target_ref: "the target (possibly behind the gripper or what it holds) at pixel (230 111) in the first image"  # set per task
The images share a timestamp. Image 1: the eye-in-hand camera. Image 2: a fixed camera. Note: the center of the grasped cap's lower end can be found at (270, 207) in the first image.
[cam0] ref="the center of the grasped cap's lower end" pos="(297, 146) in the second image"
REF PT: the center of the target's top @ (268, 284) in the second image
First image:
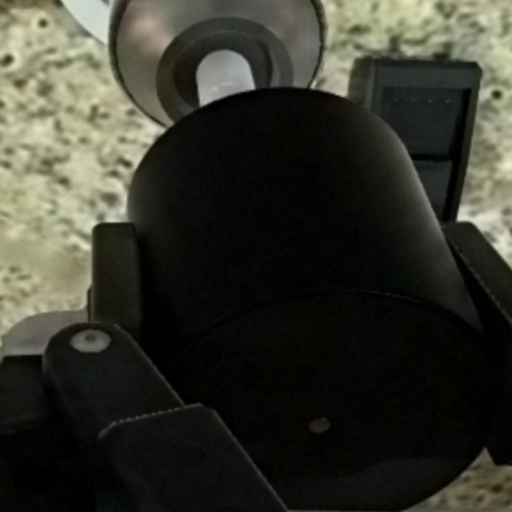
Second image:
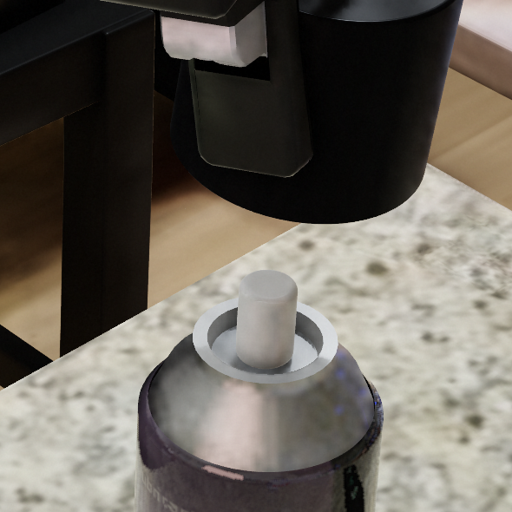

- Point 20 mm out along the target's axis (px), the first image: (239, 161)
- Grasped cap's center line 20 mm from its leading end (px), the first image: (288, 286)
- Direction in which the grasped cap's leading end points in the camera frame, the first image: [-0.04, -0.54, 0.84]
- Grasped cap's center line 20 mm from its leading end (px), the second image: (314, 63)
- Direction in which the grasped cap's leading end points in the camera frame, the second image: [-0.13, 0.78, 0.62]
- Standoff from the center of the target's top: 32 mm
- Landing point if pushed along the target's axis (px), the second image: (288, 276)
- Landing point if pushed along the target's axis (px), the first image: (251, 120)
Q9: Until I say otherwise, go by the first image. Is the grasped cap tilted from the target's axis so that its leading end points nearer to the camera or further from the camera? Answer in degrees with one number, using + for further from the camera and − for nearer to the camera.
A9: -6
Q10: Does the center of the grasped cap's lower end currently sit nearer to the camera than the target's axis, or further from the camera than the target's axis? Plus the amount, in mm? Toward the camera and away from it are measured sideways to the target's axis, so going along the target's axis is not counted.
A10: Further, 3 mm
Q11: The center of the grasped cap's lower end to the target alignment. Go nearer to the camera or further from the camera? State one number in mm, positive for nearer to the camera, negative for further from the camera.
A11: 3
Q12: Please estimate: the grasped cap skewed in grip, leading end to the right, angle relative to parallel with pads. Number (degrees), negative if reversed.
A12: -1
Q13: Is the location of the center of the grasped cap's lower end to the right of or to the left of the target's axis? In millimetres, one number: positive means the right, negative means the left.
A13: 4
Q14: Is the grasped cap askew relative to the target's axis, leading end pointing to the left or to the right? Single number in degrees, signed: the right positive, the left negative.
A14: 0
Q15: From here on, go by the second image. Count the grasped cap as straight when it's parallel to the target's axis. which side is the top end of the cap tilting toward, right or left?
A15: right
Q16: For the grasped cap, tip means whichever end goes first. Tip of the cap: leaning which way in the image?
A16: Left
